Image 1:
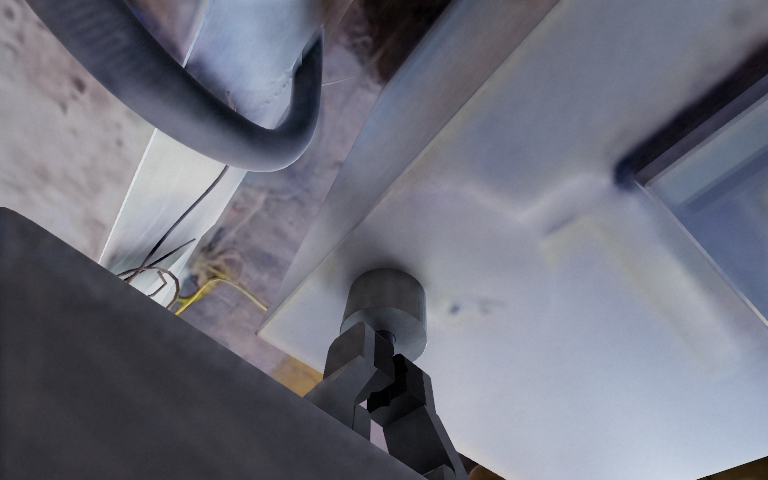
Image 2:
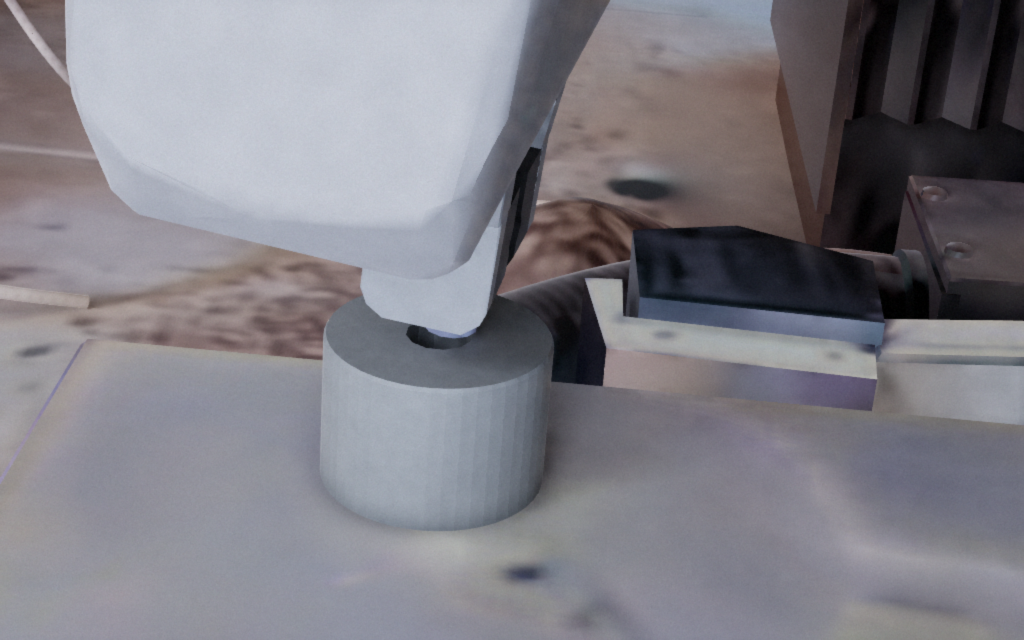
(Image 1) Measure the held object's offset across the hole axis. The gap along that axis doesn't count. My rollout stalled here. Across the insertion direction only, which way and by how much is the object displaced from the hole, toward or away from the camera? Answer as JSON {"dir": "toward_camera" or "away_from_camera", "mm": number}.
{"dir": "toward_camera", "mm": 2}
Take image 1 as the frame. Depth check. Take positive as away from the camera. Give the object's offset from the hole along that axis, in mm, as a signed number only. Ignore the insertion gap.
-2
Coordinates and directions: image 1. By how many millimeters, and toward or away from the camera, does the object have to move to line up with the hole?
2 mm away from the camera.
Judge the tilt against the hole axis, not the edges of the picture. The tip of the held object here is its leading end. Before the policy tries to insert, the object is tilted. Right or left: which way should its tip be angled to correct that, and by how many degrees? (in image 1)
Right, 2 degrees
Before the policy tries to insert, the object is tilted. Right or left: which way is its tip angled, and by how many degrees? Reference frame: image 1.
Left, 2 degrees
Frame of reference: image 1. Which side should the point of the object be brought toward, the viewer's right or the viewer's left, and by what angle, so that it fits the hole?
The viewer's right, 2°
